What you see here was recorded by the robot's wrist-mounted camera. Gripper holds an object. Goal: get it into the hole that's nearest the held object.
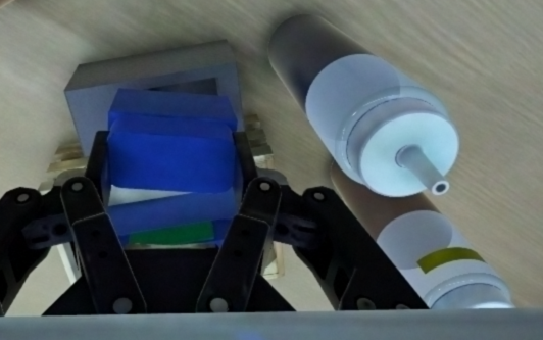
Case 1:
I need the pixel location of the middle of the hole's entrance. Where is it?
[171, 108]

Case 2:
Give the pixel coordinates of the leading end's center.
[171, 117]

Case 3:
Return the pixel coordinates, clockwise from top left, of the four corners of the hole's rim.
[116, 93], [218, 76], [224, 122], [127, 138]

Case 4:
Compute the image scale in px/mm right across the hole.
1.6

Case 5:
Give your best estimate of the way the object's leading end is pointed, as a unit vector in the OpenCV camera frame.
[-0.02, -0.35, 0.94]

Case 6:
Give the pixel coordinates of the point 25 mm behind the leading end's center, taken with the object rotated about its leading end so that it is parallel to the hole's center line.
[172, 138]

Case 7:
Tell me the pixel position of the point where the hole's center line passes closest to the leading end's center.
[172, 125]

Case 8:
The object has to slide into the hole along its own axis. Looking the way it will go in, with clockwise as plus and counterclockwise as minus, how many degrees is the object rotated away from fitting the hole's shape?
+15°

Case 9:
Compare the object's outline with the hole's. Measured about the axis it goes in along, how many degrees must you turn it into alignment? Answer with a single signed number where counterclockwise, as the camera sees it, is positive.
+15 degrees

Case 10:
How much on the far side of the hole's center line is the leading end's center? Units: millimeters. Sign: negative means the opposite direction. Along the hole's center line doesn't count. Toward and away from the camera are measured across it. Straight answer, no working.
-5.2

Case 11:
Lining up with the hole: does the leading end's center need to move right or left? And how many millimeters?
0.2 mm right

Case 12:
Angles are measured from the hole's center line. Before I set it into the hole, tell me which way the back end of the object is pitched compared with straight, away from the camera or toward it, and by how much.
Toward the camera by 5°
